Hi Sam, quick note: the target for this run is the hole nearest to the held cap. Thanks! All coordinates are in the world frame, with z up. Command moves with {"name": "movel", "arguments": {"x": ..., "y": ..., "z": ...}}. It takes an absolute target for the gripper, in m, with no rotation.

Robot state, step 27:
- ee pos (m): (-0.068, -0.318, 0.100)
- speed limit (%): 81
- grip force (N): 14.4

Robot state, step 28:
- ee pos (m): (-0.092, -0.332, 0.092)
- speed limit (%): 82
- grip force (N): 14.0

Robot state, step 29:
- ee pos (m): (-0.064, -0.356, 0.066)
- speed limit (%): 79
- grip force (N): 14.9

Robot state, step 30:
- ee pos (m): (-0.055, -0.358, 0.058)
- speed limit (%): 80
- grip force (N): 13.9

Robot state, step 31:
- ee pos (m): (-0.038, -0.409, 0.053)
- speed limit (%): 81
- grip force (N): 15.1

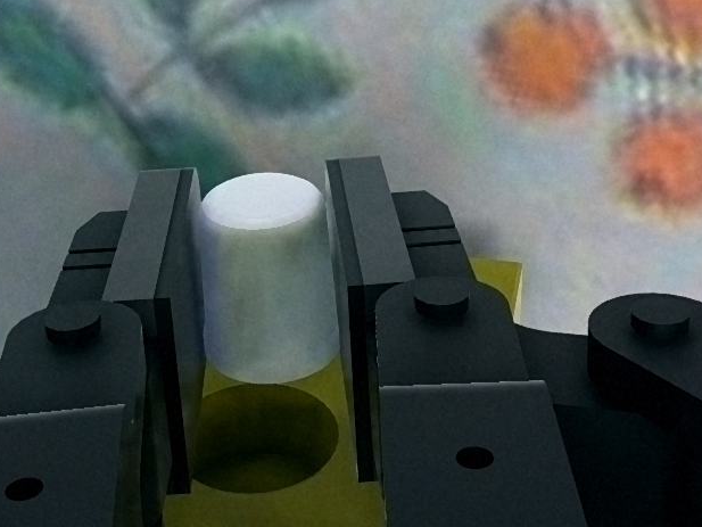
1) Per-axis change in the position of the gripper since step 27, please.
(0.030, -0.091, -0.047)

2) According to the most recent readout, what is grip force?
15.1 N

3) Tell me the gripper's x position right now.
-0.038 m
